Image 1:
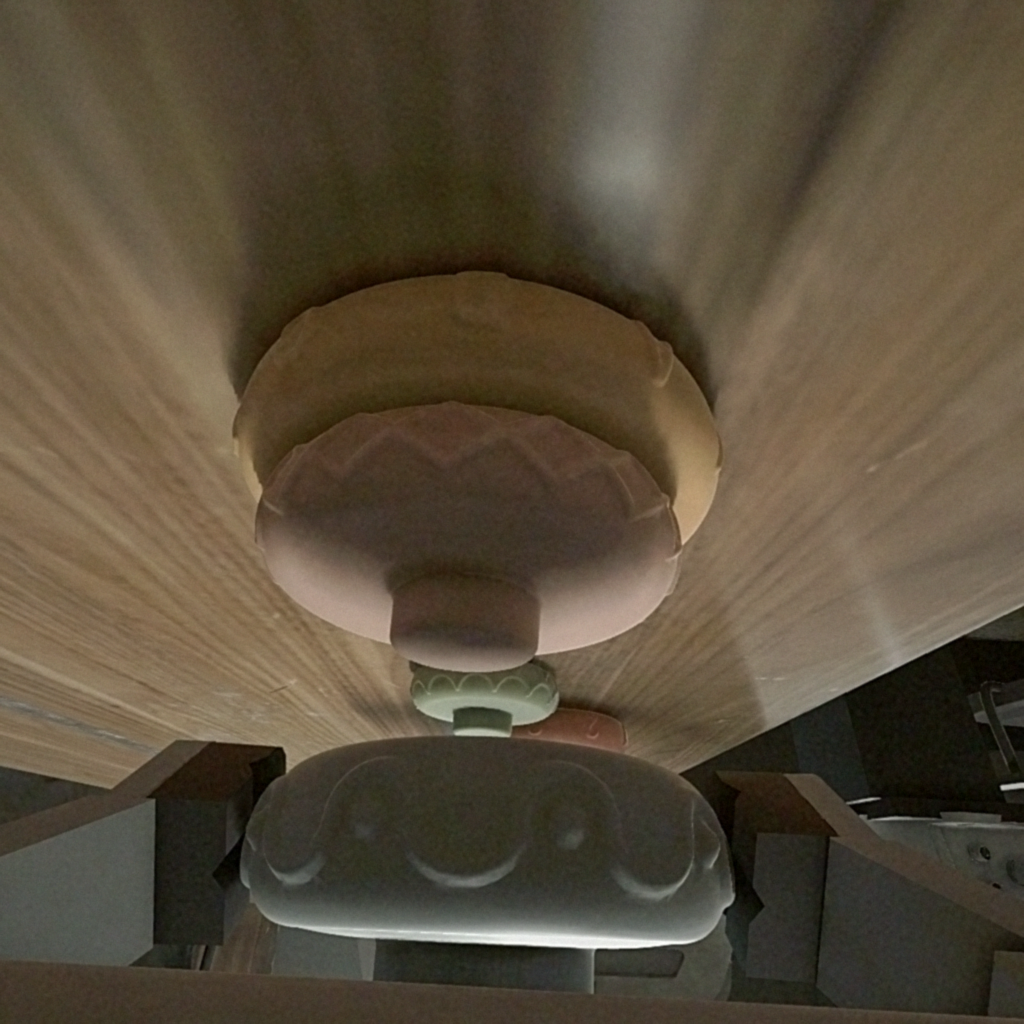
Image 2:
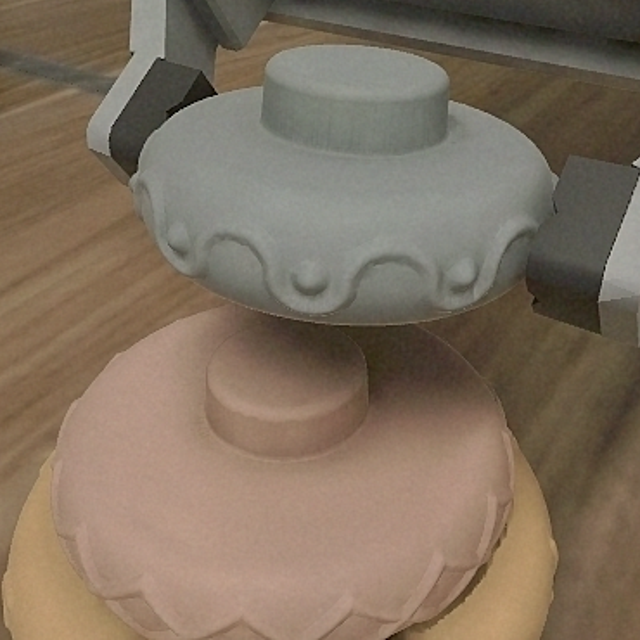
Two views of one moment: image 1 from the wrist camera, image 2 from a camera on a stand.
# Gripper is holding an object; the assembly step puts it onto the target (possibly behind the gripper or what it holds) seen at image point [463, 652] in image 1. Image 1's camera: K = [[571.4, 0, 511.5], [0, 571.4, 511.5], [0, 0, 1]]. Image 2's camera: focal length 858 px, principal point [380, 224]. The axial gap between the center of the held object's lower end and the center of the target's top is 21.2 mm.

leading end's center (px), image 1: [493, 784]
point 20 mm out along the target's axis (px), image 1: [451, 779]
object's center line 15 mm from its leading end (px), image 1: [486, 912]
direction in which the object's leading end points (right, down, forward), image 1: [0.04, -0.80, 0.60]
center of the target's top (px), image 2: [287, 360]
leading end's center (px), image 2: [346, 237]
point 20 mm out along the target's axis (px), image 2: [284, 252]
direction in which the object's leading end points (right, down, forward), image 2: [-0.08, 0.91, 0.41]
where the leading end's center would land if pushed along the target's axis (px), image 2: [344, 350]
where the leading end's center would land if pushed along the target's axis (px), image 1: [501, 640]

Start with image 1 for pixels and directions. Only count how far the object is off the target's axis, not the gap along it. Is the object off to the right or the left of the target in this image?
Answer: The right

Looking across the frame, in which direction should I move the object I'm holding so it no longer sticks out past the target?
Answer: To the left.

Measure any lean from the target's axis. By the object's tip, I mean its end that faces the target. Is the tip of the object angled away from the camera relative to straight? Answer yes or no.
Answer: yes

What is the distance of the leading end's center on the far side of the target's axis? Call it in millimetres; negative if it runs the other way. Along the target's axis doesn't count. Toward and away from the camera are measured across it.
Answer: -7.3

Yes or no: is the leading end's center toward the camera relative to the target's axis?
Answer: yes

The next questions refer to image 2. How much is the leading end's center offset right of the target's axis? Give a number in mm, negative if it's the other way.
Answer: 9.3

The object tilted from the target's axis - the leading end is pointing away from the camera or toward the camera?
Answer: toward

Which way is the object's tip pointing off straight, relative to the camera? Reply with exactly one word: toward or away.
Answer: toward
